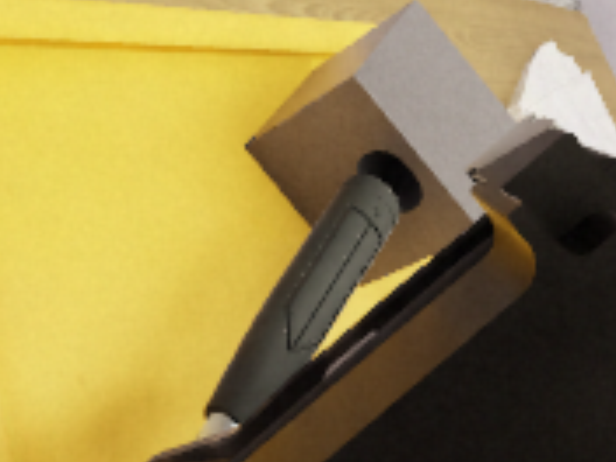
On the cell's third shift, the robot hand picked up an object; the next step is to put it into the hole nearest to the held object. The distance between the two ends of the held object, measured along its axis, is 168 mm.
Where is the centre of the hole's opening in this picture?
(389, 182)
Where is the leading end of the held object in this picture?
(374, 195)
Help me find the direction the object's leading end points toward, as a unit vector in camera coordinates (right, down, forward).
[0.52, -0.50, 0.70]
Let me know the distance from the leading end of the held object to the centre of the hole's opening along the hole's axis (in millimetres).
9 mm
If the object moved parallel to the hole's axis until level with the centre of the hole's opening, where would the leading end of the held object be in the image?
(384, 179)
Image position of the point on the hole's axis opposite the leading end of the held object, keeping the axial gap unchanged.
(379, 198)
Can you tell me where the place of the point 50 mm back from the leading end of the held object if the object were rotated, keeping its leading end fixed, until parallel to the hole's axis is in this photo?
(303, 309)
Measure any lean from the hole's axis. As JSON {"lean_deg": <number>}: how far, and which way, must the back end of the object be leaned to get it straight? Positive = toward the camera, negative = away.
{"lean_deg": 6}
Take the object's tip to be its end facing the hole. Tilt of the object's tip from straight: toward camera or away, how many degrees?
Toward, 6°
